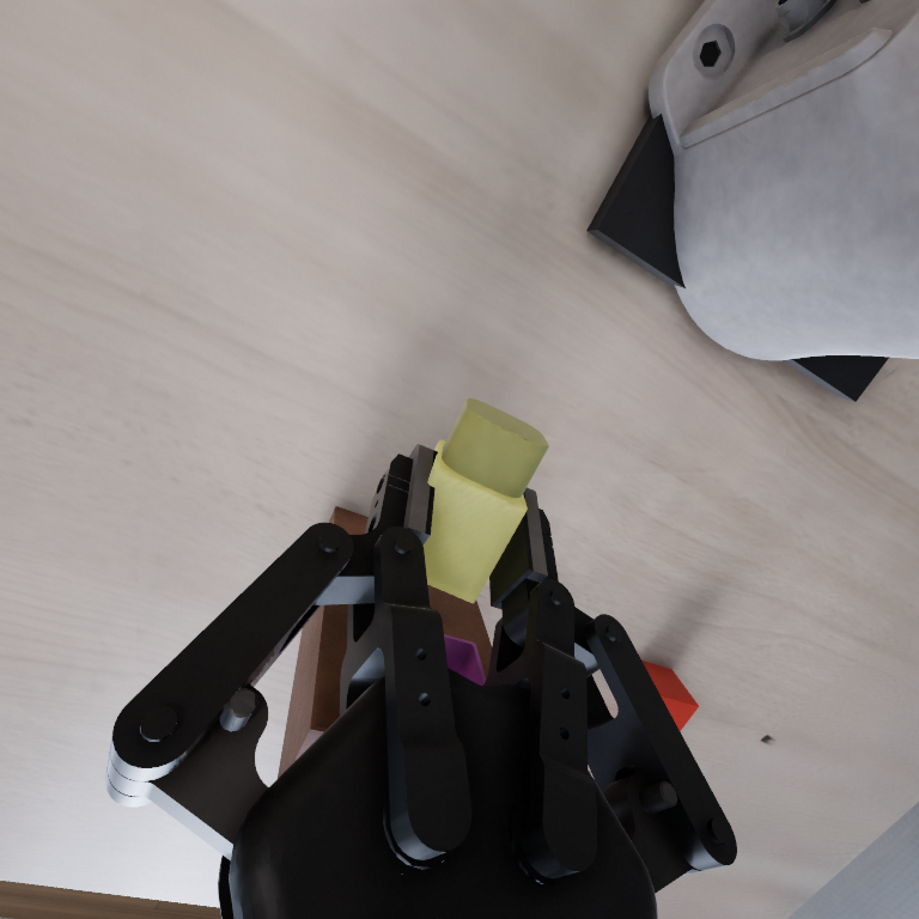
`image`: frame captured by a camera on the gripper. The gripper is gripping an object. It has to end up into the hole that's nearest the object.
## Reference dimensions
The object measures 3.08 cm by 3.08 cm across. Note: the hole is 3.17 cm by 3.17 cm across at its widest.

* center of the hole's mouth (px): [442, 665]
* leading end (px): [433, 562]
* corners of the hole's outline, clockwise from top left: [397, 623], [472, 644], [491, 711], [403, 691]
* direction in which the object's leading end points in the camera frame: [-0.44, 0.86, 0.27]
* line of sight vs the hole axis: 55 degrees
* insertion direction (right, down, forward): [-0.43, 0.86, 0.26]
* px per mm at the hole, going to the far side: 1.8
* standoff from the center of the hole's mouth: 31 mm
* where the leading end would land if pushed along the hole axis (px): [396, 632]
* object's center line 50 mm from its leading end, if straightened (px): [499, 434]
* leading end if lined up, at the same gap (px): [481, 594]
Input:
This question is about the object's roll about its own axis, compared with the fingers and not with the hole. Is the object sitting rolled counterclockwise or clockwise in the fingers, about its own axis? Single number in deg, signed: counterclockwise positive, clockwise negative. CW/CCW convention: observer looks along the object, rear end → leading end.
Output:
-10
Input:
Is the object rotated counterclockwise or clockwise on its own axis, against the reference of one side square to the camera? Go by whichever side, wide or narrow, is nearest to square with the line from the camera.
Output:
counterclockwise
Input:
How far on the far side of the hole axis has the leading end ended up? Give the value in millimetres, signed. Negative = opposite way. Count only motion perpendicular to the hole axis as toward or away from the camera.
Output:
+3
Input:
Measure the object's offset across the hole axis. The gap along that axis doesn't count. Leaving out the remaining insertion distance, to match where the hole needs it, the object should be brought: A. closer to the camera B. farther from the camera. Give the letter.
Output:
A
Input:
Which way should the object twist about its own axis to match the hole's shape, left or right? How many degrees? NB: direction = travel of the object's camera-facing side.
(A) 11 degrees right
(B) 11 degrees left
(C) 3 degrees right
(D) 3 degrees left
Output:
A
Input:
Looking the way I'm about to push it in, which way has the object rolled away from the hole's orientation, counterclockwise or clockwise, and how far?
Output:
Clockwise, 11°.
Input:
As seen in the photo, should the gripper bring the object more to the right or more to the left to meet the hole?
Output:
It should bring it more to the right.
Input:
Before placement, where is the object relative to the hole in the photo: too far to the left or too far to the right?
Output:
It's too far to the left.
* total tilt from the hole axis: 1 degree
